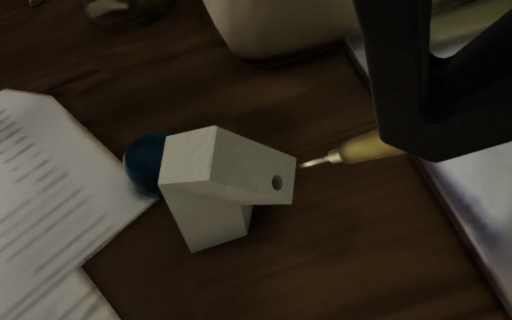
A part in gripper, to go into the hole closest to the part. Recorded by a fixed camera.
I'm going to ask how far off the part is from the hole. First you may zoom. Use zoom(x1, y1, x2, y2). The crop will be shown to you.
zoom(220, 90, 420, 290)
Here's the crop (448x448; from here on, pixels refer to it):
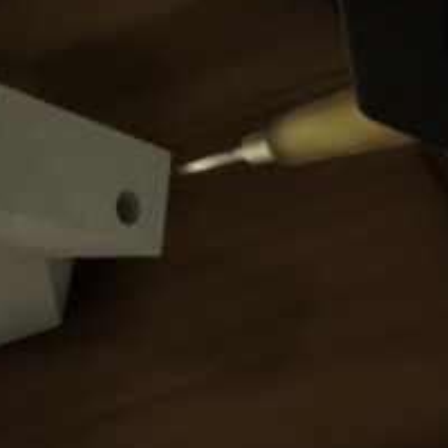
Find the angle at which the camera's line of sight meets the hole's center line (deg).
48 deg
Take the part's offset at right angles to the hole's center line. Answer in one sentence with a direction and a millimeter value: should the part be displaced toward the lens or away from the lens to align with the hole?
It should be displaced 5.1 mm away from the lens.
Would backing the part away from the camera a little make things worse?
No
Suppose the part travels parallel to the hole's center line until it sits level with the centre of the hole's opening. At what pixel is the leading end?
(103, 180)
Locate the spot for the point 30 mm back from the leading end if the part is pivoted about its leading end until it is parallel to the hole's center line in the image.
(359, 155)
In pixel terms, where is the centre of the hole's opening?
(128, 208)
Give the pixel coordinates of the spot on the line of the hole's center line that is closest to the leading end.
(194, 203)
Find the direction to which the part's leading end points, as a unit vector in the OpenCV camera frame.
[-0.57, 0.20, 0.79]
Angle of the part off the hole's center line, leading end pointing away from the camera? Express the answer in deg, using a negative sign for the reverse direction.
9
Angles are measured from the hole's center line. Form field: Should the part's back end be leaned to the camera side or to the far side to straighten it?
The back end should be leaned 9° to the far side.
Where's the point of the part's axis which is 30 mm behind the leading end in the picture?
(333, 126)
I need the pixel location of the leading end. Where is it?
(169, 174)
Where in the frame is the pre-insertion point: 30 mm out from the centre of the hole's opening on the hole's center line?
(292, 197)
